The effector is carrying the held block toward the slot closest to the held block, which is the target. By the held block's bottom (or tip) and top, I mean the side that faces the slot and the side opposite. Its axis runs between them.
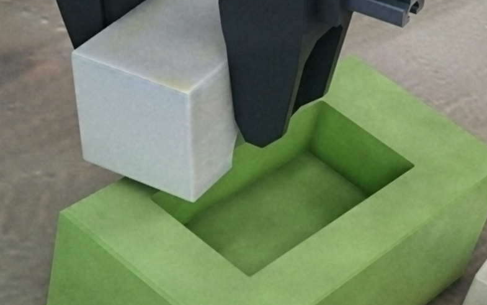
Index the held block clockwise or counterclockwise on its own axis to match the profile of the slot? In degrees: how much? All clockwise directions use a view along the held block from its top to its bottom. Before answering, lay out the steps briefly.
Across its bottom, its midline runs from x=161, y=96 to x=268, y=135
Matched to the slot, that would run from x=168, y=92 to x=262, y=140
So it's rolled about 9° counterclockwise
Answer: 9° clockwise

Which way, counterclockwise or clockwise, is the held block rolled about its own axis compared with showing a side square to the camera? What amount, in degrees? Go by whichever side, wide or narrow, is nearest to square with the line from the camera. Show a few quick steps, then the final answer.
Across its bottom, its midline runs from x=161, y=96 to x=268, y=135
Square to the camera, that would run from x=149, y=117 to x=278, y=114
So it's rolled about 35° clockwise
Answer: 35° clockwise

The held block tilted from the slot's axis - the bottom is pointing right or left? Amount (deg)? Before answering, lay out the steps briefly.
Bottom at x=214, y=115
20 mm back along its center line: x=212, y=42
If it were straight, that would be at x=229, y=47
The difference has a component of 18.6 px left
At about 4.43 px/mm, that's 18.6 / 4.43 = 4.2 mm
Its top leans asin(4.2 / 20) = 12° that way, so its bottom points right
Answer: 12° right

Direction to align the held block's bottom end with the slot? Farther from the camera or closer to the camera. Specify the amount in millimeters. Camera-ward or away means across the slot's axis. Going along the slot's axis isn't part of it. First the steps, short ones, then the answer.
Bottom at x=214, y=115, slot at x=288, y=180
Gap along the axis ≈ 6.1 mm
Pushed straight in, it lands at x=209, y=135
Its miss has a component of 24.2 px farther from the camera
Scale that way ≈ 2.67 px/mm
Offset = 24.2 / 2.67 = 9.1 mm
Answer: 9.1 mm closer

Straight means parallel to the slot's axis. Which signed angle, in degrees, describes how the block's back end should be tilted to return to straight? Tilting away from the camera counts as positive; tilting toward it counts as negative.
-2°

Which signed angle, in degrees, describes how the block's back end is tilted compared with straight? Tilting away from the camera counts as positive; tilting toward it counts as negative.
+2°

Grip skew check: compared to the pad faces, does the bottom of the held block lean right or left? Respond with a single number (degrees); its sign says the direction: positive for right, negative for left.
2
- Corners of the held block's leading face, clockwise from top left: x=81, y=161, x=231, y=40, x=334, y=74, x=193, y=205
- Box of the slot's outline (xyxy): [148, 99, 415, 277]
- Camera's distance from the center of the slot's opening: 30.7 cm
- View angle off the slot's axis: 50°
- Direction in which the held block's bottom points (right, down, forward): [-0.02, 0.80, 0.61]
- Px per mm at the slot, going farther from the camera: 2.7
